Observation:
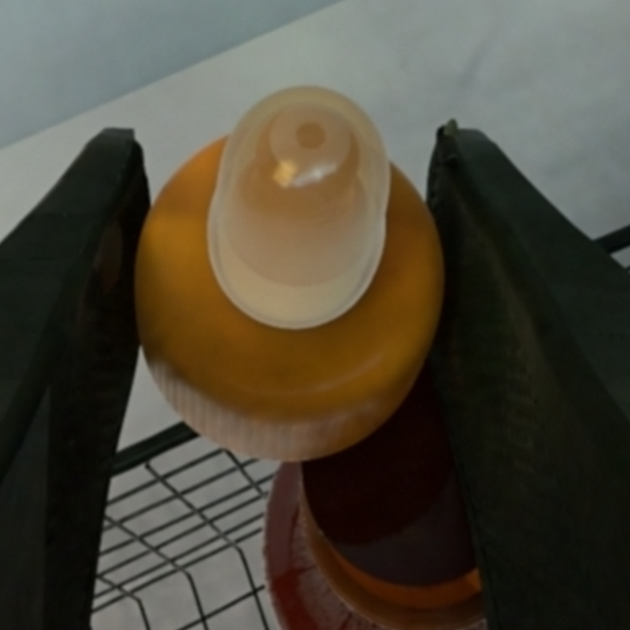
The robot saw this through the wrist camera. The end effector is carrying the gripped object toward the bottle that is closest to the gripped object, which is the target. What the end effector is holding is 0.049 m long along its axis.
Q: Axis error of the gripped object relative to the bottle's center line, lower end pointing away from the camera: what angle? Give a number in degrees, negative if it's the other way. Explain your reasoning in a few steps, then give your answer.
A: Lower end at (283, 305)
30 mm back along its center line: (293, 208)
If it were straight, that would be at (227, 176)
The difference has a component of 48.4 px toward the camera
At about 9.96 px/mm, that's 48.4 / 9.96 = 4.9 mm
Its top leans asin(4.9 / 30) = 9° that way, so its lower end points away from the camera
So: 9
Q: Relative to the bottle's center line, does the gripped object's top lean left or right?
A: Right
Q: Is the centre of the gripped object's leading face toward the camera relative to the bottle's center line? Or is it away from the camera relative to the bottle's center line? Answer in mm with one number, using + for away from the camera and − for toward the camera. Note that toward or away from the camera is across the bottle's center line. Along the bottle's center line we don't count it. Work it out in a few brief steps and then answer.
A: Lower end at (283, 305), bottle at (409, 461)
Gap along the axis ≈ 12.2 mm
Pushed straight on, it lands at (300, 344)
Its miss has a component of 149.0 px away from the camera
Scale that way ≈ 8.71 px/mm
Offset = 149.0 / 8.71 = 17.1 mm
So: 17.1
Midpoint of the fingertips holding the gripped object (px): (284, 192)
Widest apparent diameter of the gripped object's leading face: 292 px
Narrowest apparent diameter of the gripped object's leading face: 288 px
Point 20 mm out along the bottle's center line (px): (395, 407)
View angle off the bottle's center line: 14°
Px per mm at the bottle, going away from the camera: 9.6
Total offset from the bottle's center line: 18.6 mm
